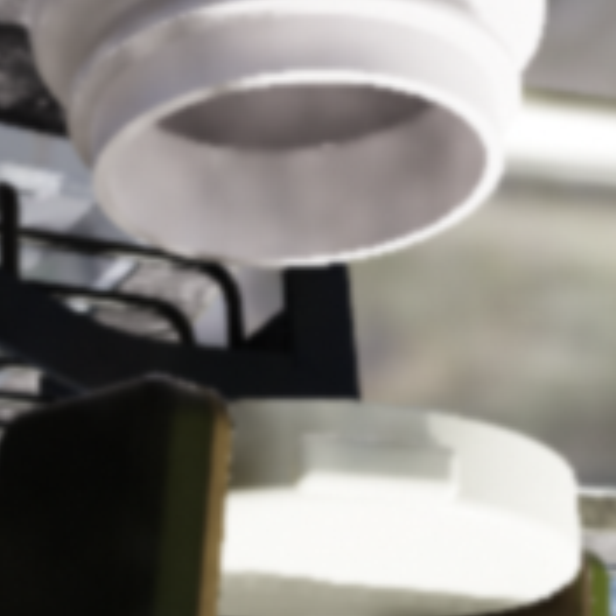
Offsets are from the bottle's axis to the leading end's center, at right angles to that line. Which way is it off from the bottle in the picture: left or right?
Left
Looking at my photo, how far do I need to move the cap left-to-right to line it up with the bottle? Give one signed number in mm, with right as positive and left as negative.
+0.6 mm
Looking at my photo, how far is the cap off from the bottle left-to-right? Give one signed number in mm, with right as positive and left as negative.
-0.6 mm
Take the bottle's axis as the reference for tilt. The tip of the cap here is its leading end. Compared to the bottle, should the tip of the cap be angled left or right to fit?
Left.
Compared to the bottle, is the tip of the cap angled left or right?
Right.
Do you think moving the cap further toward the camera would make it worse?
No
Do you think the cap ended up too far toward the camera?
No
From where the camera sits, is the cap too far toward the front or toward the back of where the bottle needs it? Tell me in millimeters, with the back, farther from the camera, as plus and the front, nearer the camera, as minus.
+2.7 mm
